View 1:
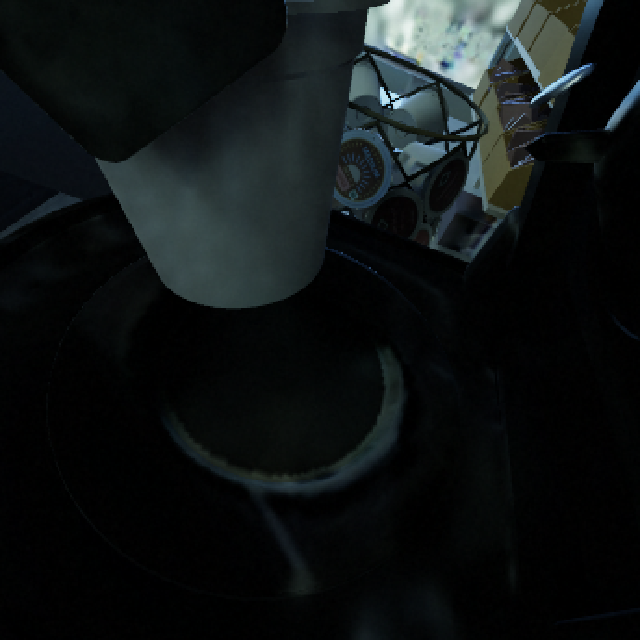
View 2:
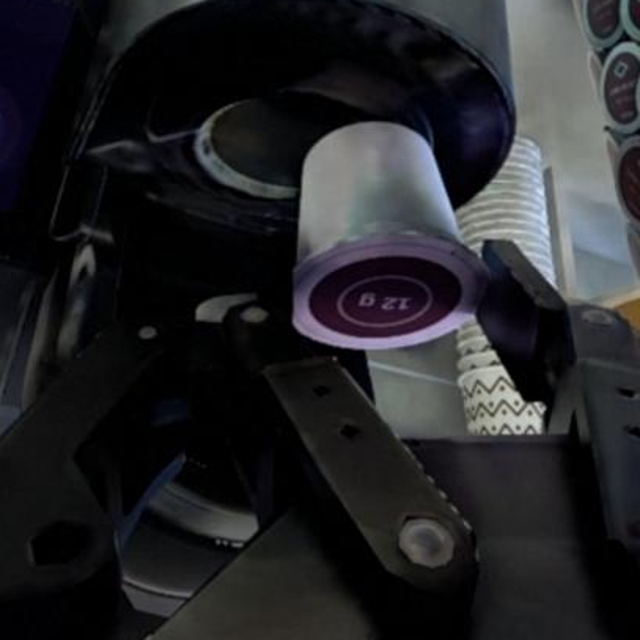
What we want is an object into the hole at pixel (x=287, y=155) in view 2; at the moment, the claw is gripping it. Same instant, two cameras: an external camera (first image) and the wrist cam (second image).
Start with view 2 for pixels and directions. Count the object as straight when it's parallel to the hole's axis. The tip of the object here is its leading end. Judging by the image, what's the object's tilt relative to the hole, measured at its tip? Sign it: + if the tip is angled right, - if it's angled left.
-6°
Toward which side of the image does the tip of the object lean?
Left
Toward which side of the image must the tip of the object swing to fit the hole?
Right
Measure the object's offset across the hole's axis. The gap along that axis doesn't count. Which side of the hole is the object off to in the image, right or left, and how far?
Right, 23.5 mm
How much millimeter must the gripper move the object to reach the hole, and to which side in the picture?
23.5 mm to the left
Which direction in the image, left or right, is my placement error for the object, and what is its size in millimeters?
Right, 23.5 mm
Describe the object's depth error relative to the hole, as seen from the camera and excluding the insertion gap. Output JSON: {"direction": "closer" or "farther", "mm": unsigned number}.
{"direction": "closer", "mm": 7.2}
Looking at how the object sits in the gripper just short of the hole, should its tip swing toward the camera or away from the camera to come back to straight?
Its tip should swing 11° toward the camera.
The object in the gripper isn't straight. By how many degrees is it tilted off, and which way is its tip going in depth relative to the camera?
11°, tip away from the camera
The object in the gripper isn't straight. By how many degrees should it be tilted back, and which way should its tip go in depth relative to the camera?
11°, tip toward the camera
